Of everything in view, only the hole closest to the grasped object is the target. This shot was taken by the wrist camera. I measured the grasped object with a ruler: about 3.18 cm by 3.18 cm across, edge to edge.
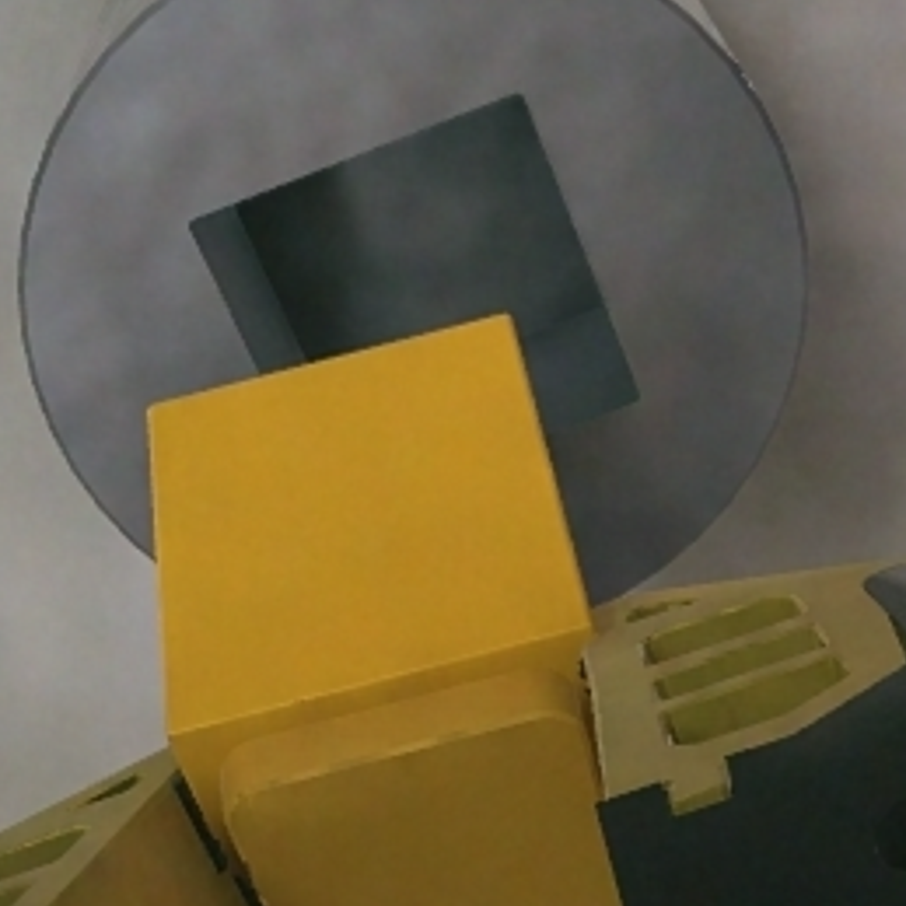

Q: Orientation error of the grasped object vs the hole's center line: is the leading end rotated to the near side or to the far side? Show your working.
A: Leading end at [372, 492]
30 mm back along its center line: [414, 738]
If it were straight, that would be at [377, 662]
The difference has a component of 85.4 px to the far side
At about 10.93 px/mm, that's 85.4 / 10.93 = 7.8 mm
Its back end leans asin(7.8 / 30) = 15° that way, so its leading end points to the near side
=> Near side
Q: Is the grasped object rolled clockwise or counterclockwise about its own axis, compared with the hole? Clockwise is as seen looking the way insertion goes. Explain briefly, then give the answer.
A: Across its leading end, its midline runs from [200, 537] to [544, 448]
Matched to the hole, that would run from [209, 554] to [538, 431]
So it's rolled about 8° clockwise
=> Clockwise
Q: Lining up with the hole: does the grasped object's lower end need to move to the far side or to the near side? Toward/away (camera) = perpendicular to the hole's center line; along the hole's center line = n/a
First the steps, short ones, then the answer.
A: Leading end at [372, 492], hole at [420, 313]
Gap along the axis ≈ 13.1 mm
Pushed straight in, it lands at [371, 432]
Its miss has a component of 116.6 px to the far side
Scale that way ≈ 9.85 px/mm
Offset = 116.6 / 9.85 = 11.8 mm
=> Near side
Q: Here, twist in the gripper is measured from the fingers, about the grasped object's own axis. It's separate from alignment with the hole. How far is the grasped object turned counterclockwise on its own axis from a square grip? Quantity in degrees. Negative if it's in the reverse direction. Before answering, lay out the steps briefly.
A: Across its leading end, its midline runs from [200, 537] to [544, 448]
Square in the fingers, that would run from [208, 551] to [539, 433]
So it's rolled about 7° clockwise
=> -7
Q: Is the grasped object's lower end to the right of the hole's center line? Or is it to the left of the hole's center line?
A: Left
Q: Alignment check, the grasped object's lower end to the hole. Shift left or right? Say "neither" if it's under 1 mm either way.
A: Right
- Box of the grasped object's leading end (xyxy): [146, 311, 575, 655]
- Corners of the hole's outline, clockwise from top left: [185, 222], [521, 90], [642, 399], [328, 518]
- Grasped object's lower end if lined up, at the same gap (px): [425, 367]
